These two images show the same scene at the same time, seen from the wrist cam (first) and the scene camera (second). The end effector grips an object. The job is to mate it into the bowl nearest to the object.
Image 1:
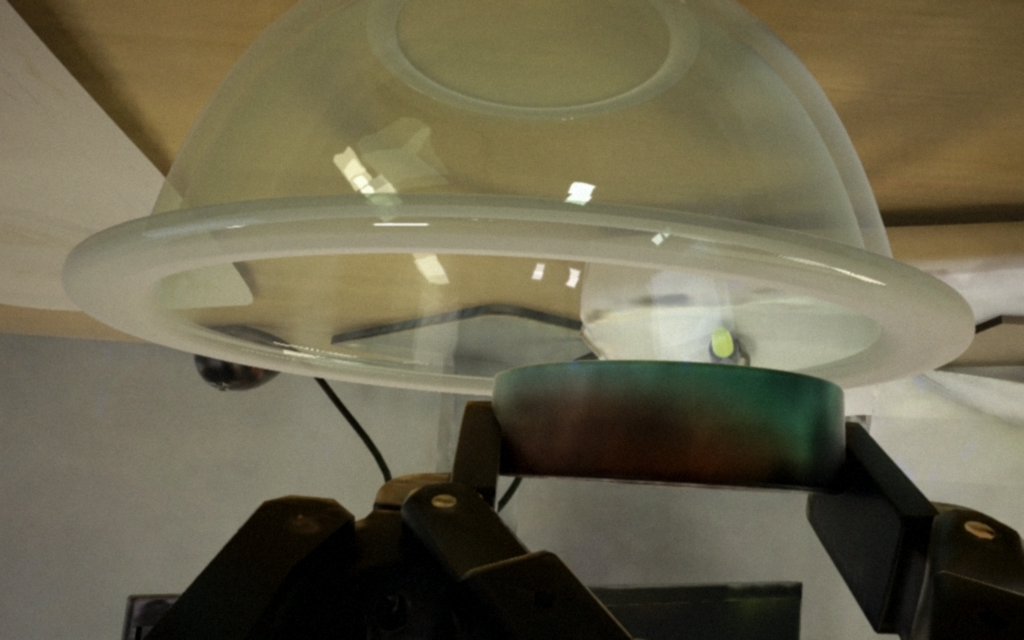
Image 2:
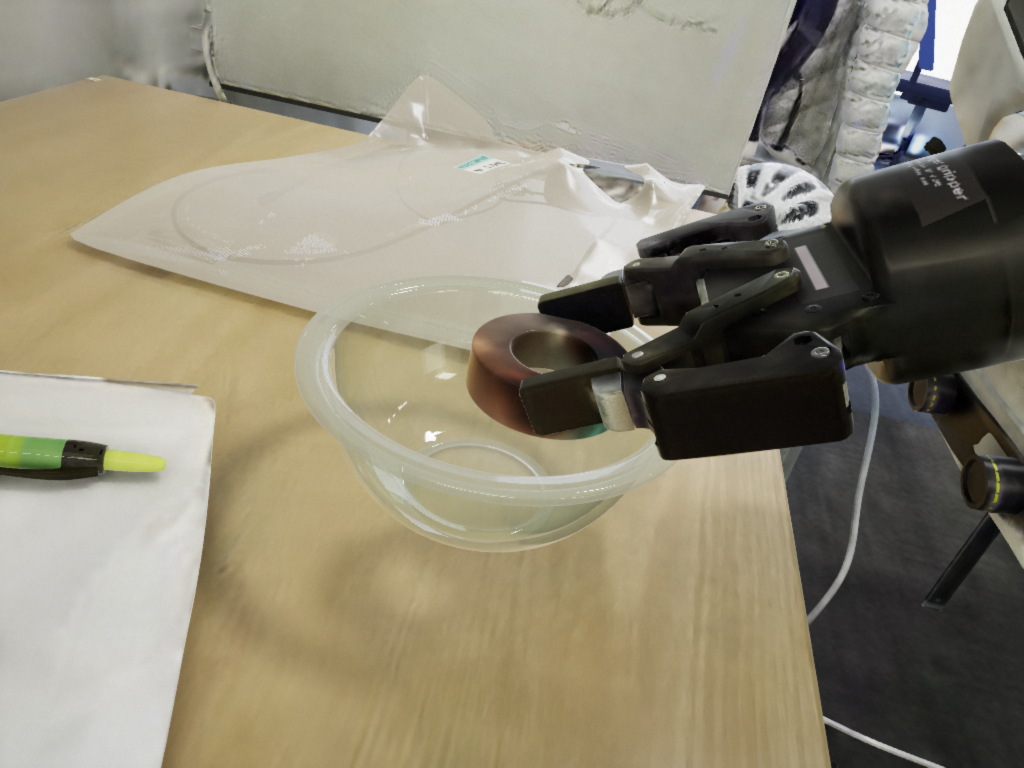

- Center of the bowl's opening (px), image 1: (514,356)
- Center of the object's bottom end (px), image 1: (662,385)
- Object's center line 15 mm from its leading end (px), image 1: (660,463)
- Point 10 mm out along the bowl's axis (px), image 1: (511,401)
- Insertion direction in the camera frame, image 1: [0.06, -0.98, 0.20]
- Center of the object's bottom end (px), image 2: (545,391)
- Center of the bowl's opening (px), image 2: (501,360)
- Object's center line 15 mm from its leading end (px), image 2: (552,360)
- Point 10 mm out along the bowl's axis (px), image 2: (504,341)
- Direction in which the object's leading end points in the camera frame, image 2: [-0.16, 0.83, 0.54]
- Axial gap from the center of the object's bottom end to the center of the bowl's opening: 7.3 mm
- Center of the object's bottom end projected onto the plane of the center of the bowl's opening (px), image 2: (541,405)
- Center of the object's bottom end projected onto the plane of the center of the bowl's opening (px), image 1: (663,348)
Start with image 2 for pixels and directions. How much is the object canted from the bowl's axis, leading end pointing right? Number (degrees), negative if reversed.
0.1
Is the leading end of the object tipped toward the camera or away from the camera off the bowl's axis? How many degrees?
0.0°
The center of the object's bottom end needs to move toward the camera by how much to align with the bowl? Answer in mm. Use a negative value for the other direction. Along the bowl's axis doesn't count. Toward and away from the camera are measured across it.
-29.2
